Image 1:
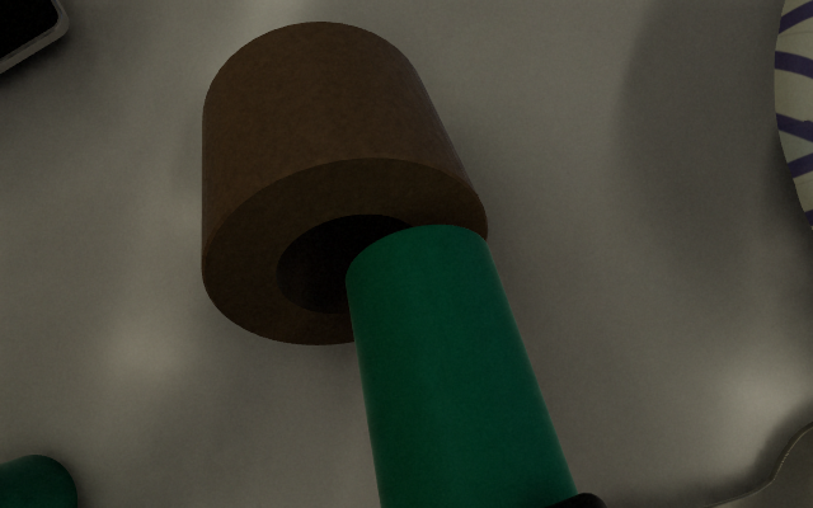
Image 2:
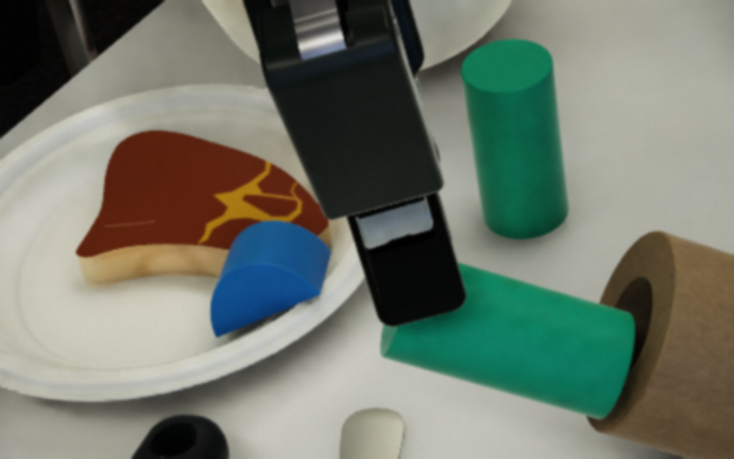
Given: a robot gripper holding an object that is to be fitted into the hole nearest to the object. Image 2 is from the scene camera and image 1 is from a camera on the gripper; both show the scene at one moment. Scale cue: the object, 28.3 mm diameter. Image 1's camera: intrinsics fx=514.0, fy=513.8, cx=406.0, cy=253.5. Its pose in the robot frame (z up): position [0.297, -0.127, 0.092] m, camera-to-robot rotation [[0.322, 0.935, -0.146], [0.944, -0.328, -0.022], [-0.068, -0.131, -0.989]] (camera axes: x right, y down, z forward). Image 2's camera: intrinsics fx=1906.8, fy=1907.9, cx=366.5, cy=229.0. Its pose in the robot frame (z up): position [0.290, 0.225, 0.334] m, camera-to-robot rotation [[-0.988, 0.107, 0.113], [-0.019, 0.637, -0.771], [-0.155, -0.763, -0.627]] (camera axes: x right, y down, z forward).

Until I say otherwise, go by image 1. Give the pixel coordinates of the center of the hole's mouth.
(353, 269)

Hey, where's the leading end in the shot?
(418, 269)

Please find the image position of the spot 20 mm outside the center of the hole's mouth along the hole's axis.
(375, 359)

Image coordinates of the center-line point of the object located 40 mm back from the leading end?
(475, 490)

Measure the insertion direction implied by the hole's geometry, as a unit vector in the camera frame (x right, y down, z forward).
[-0.24, -0.74, 0.62]

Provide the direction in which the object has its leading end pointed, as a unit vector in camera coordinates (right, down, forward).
[-0.20, -0.80, 0.56]

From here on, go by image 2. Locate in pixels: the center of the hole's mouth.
(626, 330)

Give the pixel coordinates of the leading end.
(614, 366)

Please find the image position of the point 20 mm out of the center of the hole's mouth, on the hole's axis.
(556, 308)

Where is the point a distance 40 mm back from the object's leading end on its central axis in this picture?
(466, 323)

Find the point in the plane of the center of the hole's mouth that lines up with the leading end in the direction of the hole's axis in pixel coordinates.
(625, 369)

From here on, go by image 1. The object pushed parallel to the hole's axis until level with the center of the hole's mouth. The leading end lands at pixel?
(414, 258)

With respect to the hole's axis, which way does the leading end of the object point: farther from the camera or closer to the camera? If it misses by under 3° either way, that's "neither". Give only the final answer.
closer

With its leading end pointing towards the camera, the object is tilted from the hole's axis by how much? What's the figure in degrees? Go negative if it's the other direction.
4

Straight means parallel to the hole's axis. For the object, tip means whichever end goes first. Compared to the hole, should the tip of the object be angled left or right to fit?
Left.

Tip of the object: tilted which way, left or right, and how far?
3° to the right

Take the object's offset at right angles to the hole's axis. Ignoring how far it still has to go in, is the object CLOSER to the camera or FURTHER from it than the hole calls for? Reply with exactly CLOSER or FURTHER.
FURTHER

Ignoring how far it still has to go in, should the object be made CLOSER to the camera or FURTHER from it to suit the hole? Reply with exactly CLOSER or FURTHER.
CLOSER
